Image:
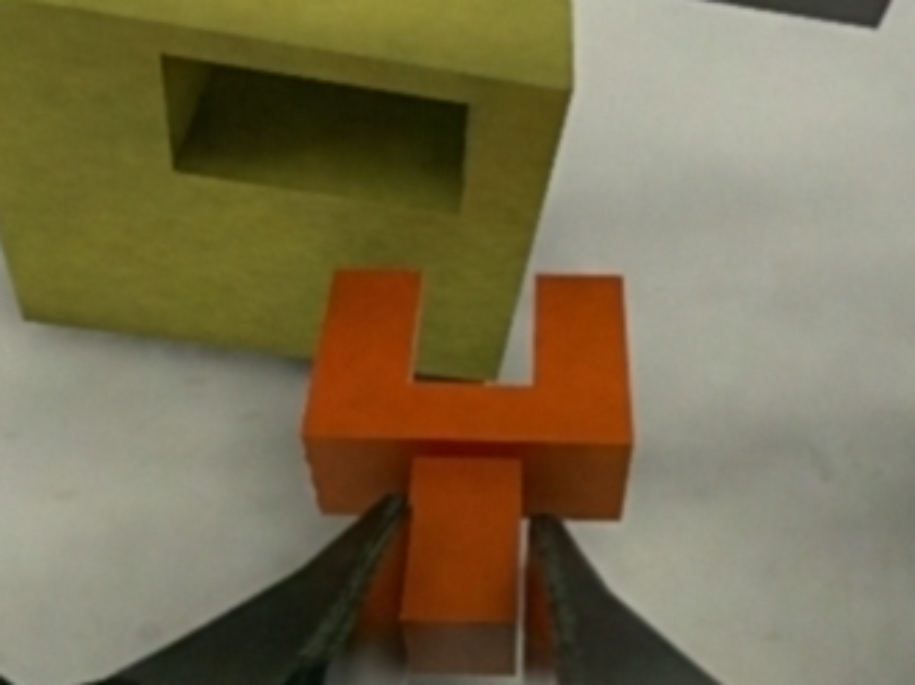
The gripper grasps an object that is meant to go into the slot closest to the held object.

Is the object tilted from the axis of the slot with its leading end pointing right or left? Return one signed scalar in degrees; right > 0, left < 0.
0
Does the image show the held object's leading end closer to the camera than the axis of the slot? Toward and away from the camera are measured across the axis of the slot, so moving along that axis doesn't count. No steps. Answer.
No
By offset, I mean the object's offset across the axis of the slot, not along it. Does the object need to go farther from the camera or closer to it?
Closer to the camera, by 15 mm.
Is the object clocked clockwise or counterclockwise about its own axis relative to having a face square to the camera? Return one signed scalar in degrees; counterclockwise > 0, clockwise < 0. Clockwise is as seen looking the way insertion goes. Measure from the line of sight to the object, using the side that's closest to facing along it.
4
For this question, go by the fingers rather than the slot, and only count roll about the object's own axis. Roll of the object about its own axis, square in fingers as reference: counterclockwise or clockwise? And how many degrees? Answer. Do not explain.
1 deg counterclockwise
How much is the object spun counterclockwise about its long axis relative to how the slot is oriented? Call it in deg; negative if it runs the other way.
10
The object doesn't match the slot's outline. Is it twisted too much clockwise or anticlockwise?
anticlockwise
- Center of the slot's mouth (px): (320, 139)
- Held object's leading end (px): (479, 314)
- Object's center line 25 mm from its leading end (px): (472, 429)
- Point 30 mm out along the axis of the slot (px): (291, 262)
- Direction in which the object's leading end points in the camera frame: [0.03, -0.76, 0.65]
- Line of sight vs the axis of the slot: 39 deg
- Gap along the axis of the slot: 20 mm
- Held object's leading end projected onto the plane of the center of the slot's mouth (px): (484, 234)
